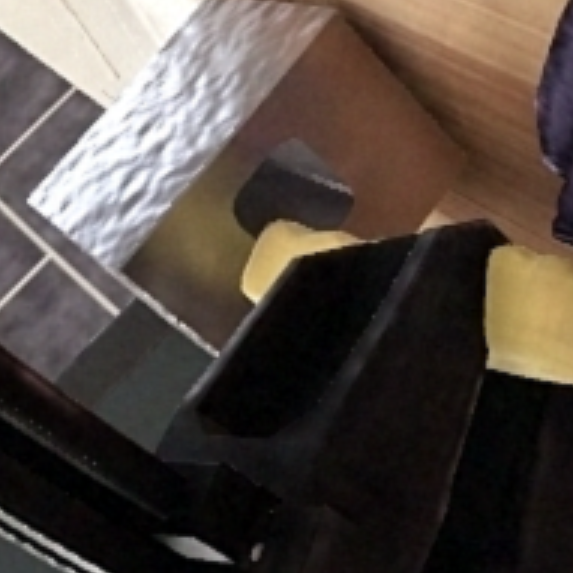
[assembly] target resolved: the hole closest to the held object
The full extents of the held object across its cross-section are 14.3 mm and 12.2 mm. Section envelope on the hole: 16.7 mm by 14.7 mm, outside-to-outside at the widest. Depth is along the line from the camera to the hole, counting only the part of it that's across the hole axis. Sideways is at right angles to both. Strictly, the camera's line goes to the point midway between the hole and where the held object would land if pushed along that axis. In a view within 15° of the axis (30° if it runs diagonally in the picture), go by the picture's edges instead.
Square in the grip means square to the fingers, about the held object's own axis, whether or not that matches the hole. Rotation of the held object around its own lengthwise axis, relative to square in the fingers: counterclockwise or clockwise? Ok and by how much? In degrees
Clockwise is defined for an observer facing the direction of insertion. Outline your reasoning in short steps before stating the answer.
Across its leading end, its midline runs from [270, 307] to [298, 233]
Square in the fingers, that would run from [262, 303] to [305, 237]
So it's rolled about 14° counterclockwise
So: counterclockwise, 14 degrees

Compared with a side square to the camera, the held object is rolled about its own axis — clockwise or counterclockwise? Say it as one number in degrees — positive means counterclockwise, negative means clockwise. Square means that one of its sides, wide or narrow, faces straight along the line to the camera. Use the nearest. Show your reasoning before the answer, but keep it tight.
Across its leading end, its midline runs from [270, 307] to [298, 233]
Square to the camera, that would run from [275, 309] to [292, 231]
So it's rolled about 10° clockwise
So: -10

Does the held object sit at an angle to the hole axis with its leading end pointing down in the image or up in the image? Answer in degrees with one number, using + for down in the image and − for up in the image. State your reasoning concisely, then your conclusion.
Leading end at [284, 270]
50 mm back along its center line: [556, 317]
If it were straight, that would be at [533, 393]
The difference has a component of 78.8 px up in the image
At about 9.88 px/mm, that's 78.8 / 9.88 = 8.0 mm
Its back end leans asin(8.0 / 50) = 9° that way, so its leading end points down in the image
So: 9

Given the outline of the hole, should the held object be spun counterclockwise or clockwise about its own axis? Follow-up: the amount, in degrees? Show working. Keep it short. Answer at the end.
Across its leading end, its midline runs from [270, 307] to [298, 233]
Matched to the hole, that would run from [262, 303] to [306, 238]
So it's rolled about 15° counterclockwise
So: clockwise, 15 degrees

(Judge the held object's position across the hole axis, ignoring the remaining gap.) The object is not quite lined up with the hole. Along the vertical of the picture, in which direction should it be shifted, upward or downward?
Upward
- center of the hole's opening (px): [294, 205]
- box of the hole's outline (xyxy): [233, 140, 353, 265]
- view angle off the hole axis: 33 degrees
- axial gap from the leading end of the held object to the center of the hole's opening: 3.3 mm
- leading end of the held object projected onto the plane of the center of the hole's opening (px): [272, 264]
